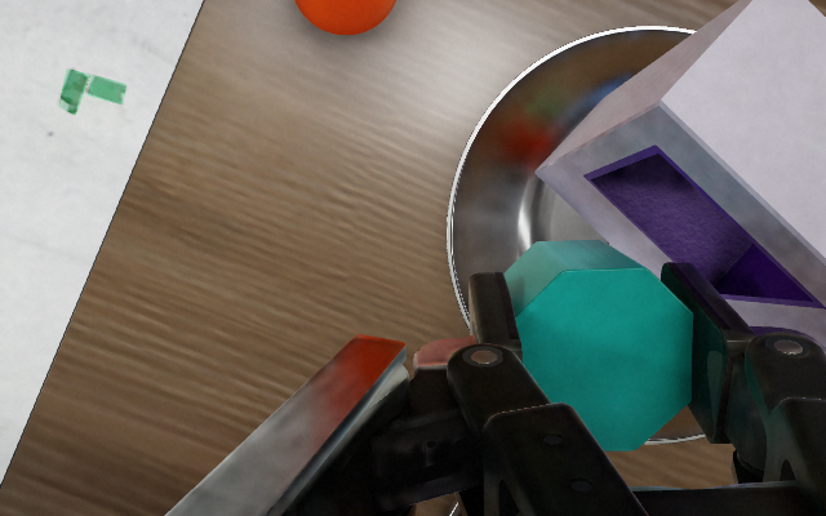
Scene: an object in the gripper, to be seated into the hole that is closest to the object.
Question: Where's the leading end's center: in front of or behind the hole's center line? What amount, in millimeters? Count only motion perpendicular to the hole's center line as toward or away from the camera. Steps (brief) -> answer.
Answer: Leading end at (645, 275), hole at (687, 232)
Gap along the axis ≈ 13.1 mm
Pushed straight in, it lands at (685, 231)
Its miss has a component of 0.2 px away from the viewer
Scale that way ≈ 1.4 px/mm
Offset = 0.2 / 1.4 = 0.1 mm
Final answer: 0.1 mm behind

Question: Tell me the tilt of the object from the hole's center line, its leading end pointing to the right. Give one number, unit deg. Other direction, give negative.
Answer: 4

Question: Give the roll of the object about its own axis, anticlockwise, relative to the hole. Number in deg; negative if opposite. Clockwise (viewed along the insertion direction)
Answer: -3

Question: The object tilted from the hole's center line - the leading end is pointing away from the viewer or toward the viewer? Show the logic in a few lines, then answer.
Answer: If it were straight, the object would be seen about 77° from end-on
It's seen about 87° from end-on
Its tail end leans 87 - 77 = 10° away from the viewer, so its leading end points toward the viewer
Final answer: toward

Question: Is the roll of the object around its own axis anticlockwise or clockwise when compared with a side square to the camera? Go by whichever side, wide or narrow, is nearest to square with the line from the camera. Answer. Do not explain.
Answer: clockwise
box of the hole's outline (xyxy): [590, 153, 814, 301]
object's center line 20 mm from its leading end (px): (579, 338)
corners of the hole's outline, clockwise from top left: (590, 179), (658, 153), (814, 301), (709, 293)
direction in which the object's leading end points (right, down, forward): [0.69, -0.71, -0.13]
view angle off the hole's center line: 73°
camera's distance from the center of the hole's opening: 17.6 cm
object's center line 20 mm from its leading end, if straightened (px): (584, 342)
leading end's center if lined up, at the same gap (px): (647, 276)
